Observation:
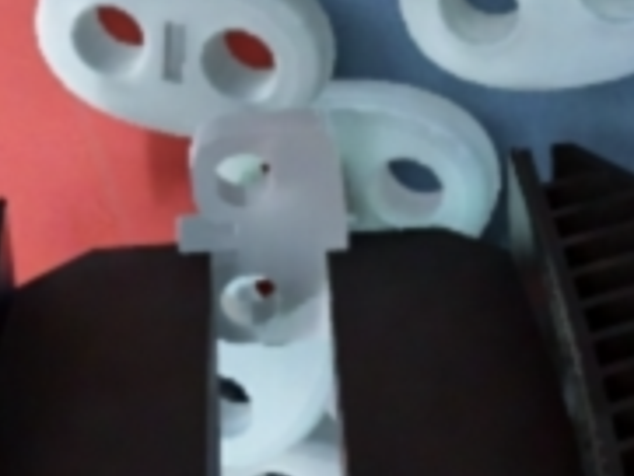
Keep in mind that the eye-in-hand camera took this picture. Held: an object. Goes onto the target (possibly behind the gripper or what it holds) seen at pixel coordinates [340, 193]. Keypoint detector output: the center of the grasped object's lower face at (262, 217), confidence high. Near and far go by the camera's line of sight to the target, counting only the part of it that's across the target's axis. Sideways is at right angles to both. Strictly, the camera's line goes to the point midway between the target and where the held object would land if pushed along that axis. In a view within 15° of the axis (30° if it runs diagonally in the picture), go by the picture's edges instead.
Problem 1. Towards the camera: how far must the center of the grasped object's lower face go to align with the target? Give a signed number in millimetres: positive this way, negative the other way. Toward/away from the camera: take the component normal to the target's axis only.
+2
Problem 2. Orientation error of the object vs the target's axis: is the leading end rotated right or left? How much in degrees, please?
Left, 17°
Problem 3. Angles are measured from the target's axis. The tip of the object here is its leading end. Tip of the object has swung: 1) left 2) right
1
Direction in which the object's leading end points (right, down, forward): [-0.07, -0.42, 0.91]
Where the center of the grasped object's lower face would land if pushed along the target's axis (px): (279, 187)
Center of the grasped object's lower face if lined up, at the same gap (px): (324, 224)
